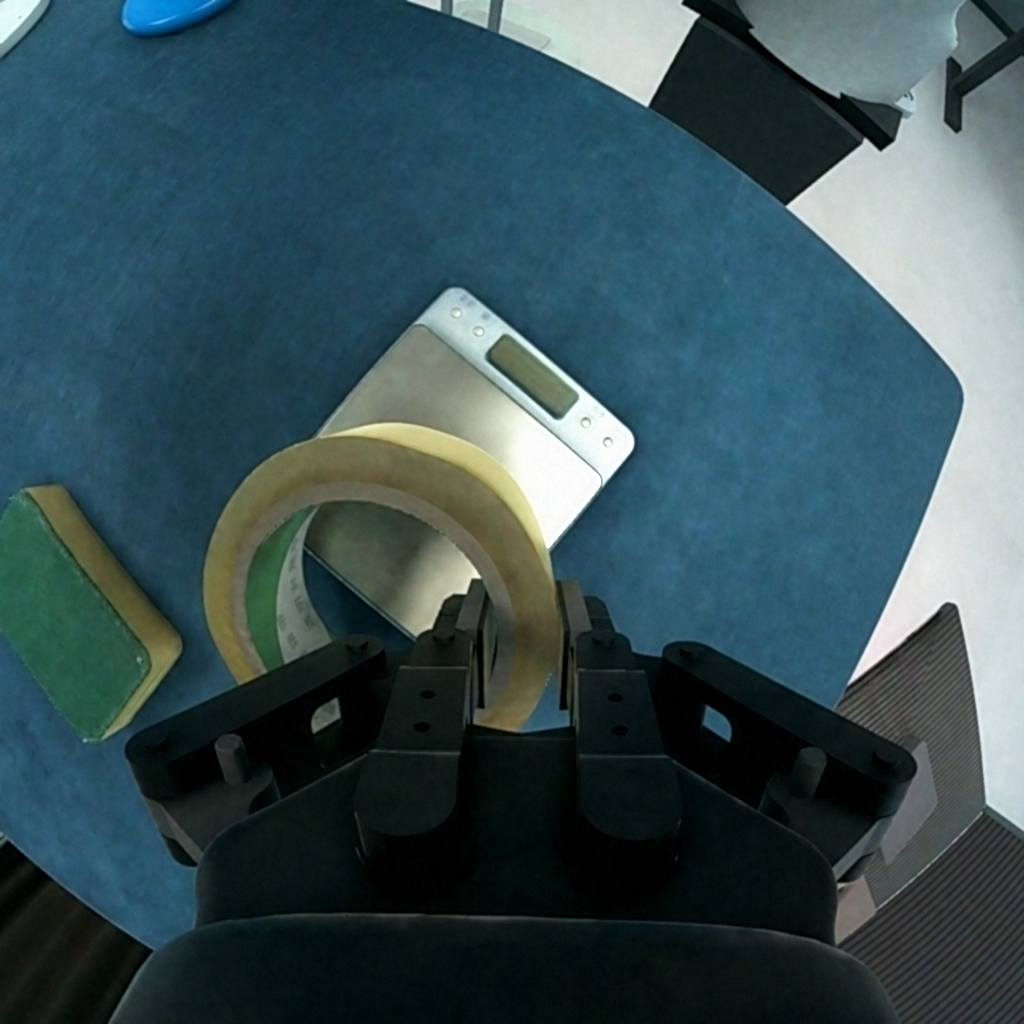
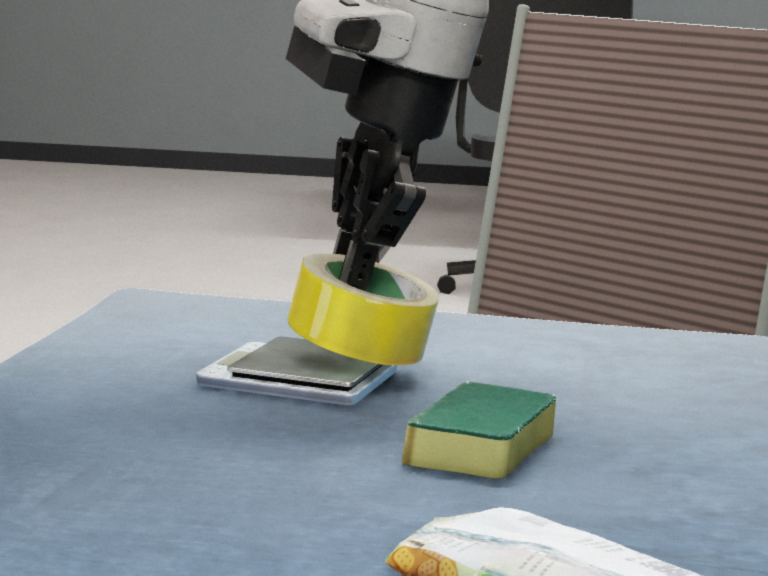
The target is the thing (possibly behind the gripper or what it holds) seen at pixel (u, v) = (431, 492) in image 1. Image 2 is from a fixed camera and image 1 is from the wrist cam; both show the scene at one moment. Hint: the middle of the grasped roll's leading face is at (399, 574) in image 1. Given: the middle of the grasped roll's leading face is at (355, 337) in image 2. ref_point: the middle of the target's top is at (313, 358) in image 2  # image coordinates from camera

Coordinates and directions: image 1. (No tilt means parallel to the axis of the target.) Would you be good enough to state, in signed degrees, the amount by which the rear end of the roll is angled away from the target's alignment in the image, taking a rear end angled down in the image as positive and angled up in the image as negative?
+12.1°
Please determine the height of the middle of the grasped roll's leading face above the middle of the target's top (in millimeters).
17.0 mm
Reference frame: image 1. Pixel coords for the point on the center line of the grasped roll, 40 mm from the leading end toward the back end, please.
(368, 622)
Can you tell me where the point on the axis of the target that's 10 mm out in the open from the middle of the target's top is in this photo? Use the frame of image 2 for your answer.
(313, 345)
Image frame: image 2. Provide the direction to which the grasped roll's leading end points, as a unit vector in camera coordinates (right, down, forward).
[-0.27, 0.93, 0.26]
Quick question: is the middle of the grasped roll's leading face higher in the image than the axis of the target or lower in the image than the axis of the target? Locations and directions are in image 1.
lower
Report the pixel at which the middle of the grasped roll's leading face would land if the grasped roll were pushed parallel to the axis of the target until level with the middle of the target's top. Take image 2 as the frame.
(355, 359)
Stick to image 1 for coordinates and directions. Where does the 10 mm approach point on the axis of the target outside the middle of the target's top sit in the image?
(430, 491)
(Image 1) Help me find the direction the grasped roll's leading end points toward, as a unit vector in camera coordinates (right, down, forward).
[0.02, -0.23, 0.97]
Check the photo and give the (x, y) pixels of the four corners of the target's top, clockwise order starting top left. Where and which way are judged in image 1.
(417, 316), (609, 479), (450, 668), (257, 506)
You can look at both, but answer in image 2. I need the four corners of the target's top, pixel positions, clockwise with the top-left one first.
(224, 367), (277, 335), (397, 349), (352, 383)
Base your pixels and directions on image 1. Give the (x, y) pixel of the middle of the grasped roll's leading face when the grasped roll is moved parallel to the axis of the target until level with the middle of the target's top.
(403, 568)
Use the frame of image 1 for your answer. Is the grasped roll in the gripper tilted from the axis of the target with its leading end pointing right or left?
right
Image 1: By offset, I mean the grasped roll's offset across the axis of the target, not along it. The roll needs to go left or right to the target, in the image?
Right
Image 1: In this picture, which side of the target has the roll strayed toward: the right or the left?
It has strayed toward the left.
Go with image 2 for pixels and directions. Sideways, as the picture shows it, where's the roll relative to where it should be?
Too far right
